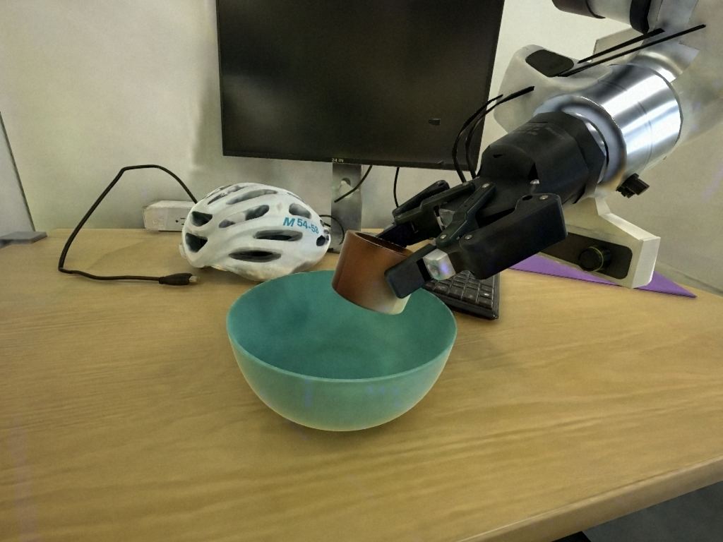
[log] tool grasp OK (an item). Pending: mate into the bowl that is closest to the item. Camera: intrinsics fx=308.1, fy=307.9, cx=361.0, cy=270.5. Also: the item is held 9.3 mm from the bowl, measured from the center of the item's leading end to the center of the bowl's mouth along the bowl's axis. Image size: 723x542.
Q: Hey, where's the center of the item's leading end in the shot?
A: (366, 297)

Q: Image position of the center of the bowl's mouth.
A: (344, 307)

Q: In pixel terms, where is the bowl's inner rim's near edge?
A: (335, 378)

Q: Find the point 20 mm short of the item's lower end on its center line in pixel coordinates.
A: (375, 273)

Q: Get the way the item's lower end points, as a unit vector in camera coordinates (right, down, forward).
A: [-0.34, 0.92, 0.20]

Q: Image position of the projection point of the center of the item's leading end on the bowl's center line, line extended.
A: (344, 296)

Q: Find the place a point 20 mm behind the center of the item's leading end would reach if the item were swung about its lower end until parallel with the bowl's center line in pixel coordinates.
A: (368, 273)

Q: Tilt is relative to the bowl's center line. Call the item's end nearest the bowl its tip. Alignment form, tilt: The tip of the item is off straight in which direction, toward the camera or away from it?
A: The tip is off straight by 7° toward the camera.

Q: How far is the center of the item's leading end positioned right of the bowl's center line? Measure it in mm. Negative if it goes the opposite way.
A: 17

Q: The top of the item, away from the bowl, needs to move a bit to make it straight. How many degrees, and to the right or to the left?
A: 17° to the left

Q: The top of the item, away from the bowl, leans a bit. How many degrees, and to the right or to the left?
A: 17° to the right

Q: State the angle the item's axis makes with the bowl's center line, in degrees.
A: 18
